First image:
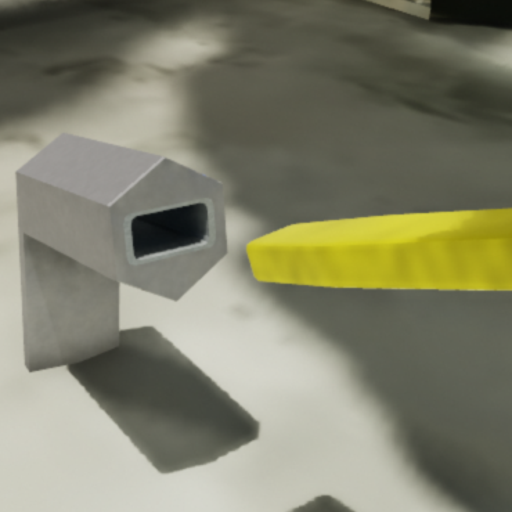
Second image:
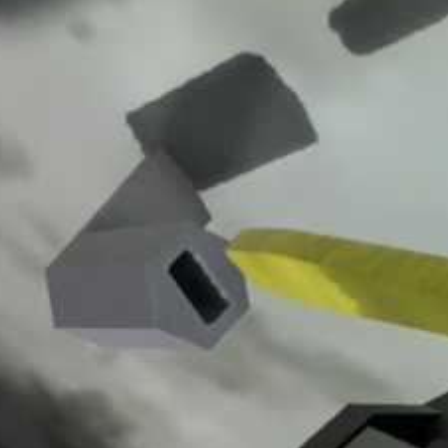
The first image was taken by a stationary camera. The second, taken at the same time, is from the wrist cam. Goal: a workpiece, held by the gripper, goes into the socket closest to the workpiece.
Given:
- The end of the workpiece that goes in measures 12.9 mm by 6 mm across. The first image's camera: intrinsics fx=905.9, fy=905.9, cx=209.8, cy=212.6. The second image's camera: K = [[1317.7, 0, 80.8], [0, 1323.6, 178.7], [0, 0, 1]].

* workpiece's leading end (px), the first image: (273, 252)
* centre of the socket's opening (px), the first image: (171, 231)
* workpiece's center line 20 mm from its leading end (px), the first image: (361, 250)
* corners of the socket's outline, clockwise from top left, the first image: (130, 217), (206, 201), (209, 243), (134, 261)
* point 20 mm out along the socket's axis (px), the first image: (238, 256)
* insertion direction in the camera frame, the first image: [-0.52, -0.17, 0.84]
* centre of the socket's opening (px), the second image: (199, 286)
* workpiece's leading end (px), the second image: (249, 257)
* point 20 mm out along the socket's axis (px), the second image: (262, 283)
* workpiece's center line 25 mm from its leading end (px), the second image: (318, 271)
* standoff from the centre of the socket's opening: 21.0 mm
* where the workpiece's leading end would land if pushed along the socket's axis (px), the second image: (184, 261)
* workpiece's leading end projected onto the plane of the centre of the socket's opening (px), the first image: (200, 226)
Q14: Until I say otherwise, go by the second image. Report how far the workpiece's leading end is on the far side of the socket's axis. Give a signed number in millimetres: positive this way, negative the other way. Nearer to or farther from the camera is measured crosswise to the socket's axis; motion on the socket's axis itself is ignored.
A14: -3.0
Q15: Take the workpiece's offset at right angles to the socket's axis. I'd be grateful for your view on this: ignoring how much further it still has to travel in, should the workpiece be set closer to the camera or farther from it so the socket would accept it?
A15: farther
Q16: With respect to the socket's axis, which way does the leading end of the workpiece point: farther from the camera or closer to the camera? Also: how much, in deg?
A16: 10° farther
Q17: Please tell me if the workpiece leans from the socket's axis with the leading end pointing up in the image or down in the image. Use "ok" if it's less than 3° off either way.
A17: up
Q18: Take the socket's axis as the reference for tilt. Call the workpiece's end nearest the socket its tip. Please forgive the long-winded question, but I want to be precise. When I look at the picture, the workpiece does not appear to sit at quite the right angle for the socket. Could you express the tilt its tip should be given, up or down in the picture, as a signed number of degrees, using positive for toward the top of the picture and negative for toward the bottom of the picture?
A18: -7°
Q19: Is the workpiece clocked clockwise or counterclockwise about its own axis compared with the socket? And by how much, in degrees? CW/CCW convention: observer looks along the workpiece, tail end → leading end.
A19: 7° counterclockwise
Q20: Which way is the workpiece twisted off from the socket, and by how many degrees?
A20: Counterclockwise, 7°
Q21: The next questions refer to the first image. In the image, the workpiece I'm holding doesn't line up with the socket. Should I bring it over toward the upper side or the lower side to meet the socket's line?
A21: lower
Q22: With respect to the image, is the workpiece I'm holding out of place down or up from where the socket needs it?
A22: up
